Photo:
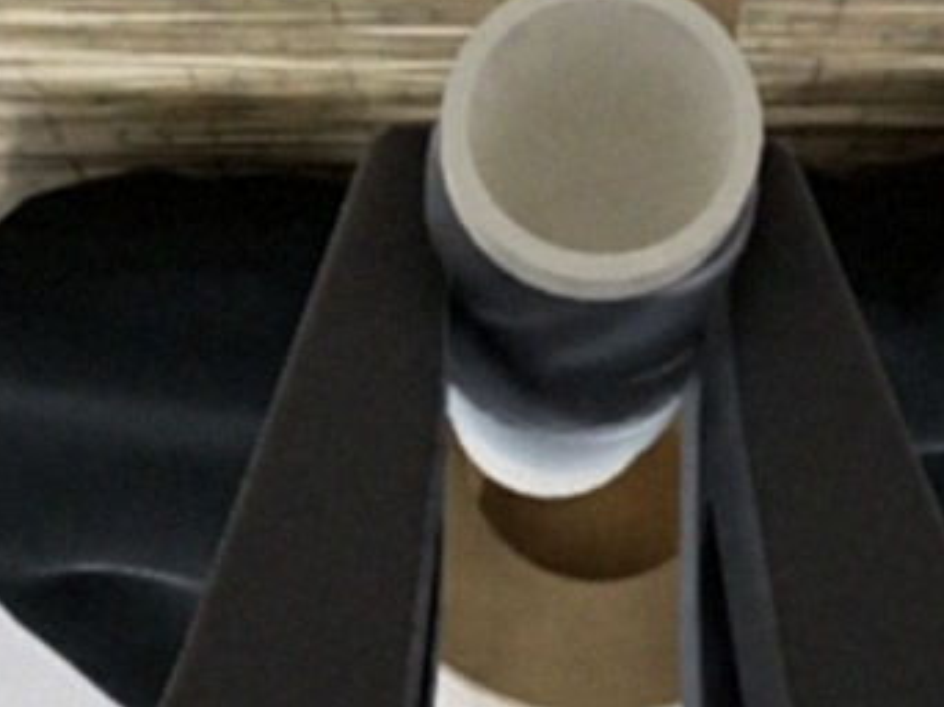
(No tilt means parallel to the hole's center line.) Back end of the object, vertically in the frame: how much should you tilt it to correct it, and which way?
5°, up

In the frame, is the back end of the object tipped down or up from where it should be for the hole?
down

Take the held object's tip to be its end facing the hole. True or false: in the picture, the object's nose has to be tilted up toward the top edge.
False

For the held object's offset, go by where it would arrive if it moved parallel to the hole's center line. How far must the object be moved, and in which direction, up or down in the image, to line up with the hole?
1.1 mm down

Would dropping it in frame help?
Yes

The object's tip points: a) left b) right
a

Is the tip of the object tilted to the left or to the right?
The tip is tilted to the left.

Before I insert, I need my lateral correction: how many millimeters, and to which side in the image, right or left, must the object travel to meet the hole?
2.7 mm, right
